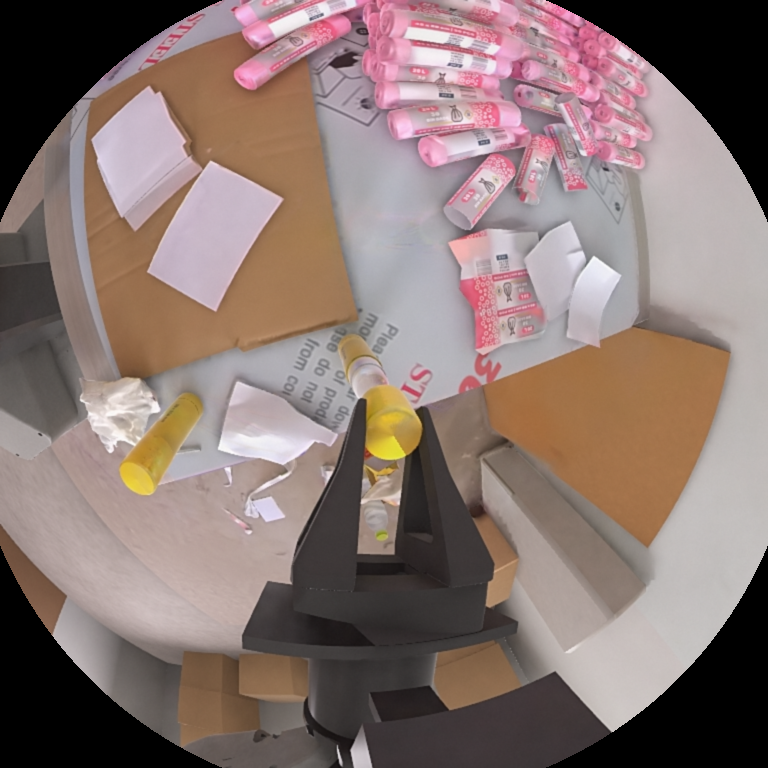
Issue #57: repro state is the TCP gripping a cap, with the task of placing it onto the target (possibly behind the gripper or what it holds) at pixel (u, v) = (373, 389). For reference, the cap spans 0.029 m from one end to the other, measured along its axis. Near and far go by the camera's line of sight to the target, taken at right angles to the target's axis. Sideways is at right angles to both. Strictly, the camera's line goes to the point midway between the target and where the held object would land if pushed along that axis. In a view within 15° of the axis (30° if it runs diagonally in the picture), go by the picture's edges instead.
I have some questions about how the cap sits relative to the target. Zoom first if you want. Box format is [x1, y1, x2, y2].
[340, 360, 440, 460]
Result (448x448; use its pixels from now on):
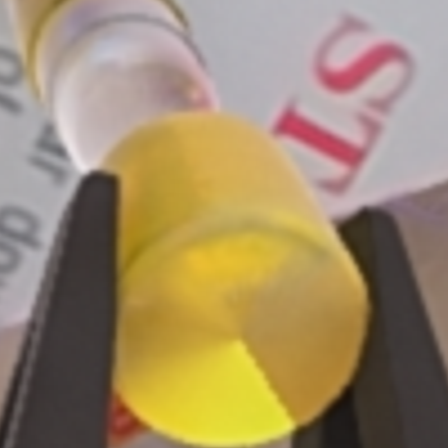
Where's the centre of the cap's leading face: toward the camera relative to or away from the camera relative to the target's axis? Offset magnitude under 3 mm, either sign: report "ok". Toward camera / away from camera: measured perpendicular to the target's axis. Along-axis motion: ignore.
Away
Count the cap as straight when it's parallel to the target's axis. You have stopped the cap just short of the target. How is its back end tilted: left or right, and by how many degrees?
Left, 2.9°
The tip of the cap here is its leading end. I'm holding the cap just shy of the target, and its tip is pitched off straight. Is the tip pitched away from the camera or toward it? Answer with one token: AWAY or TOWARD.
AWAY
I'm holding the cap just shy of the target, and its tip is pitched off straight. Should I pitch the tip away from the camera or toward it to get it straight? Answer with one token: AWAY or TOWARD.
TOWARD
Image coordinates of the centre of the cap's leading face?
[194, 217]
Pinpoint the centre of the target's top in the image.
[148, 134]
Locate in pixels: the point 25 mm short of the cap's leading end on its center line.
[233, 319]
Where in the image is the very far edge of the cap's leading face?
[239, 304]
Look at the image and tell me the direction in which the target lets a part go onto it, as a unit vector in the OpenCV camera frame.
[-0.22, -0.36, 0.91]
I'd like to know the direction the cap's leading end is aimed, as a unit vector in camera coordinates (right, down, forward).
[-0.15, -0.32, 0.94]
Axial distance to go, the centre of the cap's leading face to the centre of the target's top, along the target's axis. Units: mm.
17.6 mm
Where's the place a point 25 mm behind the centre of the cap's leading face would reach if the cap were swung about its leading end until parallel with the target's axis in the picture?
[252, 328]
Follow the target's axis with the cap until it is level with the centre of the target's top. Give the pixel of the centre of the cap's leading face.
[163, 156]
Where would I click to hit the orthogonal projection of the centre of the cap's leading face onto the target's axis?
[178, 192]
